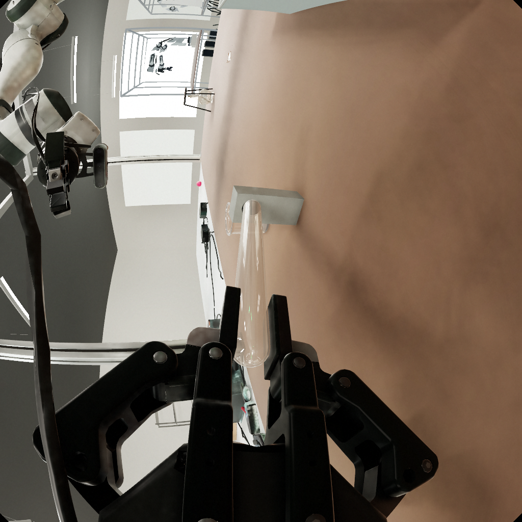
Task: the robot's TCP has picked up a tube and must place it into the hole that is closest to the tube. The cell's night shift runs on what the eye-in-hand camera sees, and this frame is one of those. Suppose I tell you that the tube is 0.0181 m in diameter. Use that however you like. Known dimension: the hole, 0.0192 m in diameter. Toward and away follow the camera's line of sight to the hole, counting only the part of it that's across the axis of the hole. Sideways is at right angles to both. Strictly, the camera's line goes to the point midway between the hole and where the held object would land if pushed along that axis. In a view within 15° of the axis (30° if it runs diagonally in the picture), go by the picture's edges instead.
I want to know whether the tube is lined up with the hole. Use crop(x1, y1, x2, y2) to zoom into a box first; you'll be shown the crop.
crop(200, 160, 300, 260)
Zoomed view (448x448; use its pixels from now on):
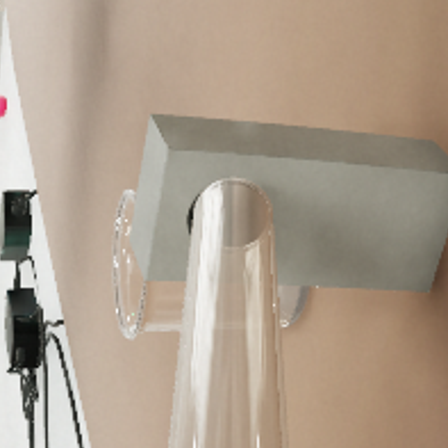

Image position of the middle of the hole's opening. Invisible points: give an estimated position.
[227, 217]

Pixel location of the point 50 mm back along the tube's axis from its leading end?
[231, 308]

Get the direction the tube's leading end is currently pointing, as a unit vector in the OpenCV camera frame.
[-0.02, -0.54, 0.84]

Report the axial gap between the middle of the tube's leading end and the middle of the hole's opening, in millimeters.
2.7 mm

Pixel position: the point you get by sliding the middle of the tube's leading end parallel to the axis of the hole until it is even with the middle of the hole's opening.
[230, 209]

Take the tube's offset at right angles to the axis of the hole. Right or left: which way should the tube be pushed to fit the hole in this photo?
It should be pushed to the left.

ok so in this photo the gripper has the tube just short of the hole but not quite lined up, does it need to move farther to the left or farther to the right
farther to the left

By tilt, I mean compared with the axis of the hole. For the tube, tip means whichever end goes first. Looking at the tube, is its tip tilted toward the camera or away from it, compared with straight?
away

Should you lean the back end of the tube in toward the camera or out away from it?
away

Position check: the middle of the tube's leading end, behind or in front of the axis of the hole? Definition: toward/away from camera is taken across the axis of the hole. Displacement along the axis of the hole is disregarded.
In front

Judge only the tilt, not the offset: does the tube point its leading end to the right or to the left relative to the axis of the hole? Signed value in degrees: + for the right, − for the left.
+10

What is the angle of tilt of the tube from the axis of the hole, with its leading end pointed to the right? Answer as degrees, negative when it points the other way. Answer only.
+10
